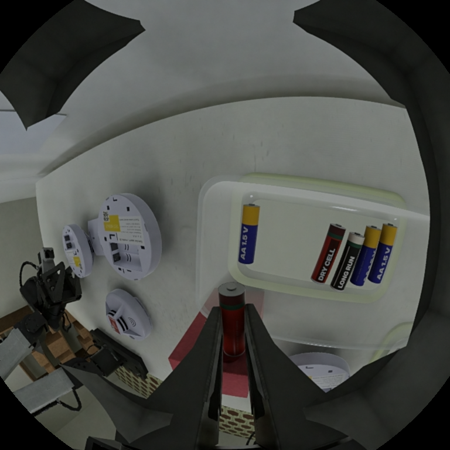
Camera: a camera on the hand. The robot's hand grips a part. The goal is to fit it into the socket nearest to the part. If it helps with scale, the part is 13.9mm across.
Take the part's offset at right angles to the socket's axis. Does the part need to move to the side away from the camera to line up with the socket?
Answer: No
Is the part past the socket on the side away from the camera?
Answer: Yes
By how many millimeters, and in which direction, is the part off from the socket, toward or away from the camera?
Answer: 3 mm away from the camera
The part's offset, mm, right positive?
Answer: 4 mm
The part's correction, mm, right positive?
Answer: -4 mm
